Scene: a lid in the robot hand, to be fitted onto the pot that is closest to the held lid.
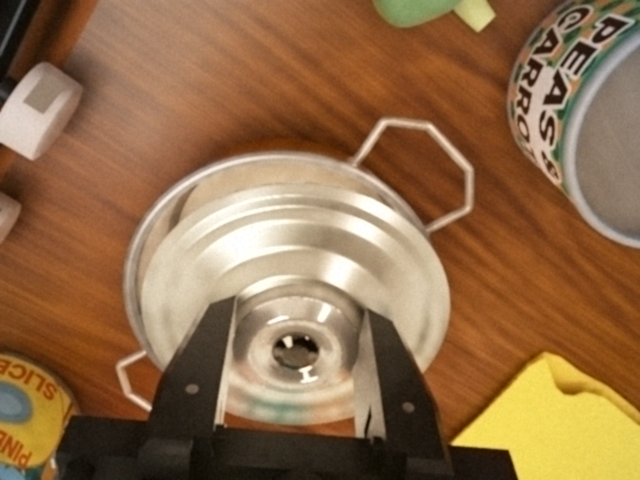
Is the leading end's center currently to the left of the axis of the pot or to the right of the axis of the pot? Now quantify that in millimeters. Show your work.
Leading end at (296, 316), pot at (282, 301)
Gap along the axis ≈ 8.4 mm
Pushed straight on, it lands at (296, 300)
Its miss has a component of 14.0 px to the right
Scale that way ≈ 3.18 px/mm
Offset = 14.0 / 3.18 = 4.4 mm
Final answer: Right, 4.4 mm
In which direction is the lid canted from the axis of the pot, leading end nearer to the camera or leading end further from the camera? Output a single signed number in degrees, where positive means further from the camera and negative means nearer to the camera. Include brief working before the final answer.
If it were straight, the lid would be seen about 35° from end-on
It's seen about 39° from end-on
Its back end leans 39 - 35 = 4° further from the camera, so its leading end points nearer to the camera
Final answer: -4
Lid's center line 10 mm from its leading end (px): (296, 338)
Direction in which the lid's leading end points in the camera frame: [-0.02, -0.53, 0.85]
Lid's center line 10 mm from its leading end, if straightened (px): (296, 336)
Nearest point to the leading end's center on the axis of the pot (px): (282, 317)
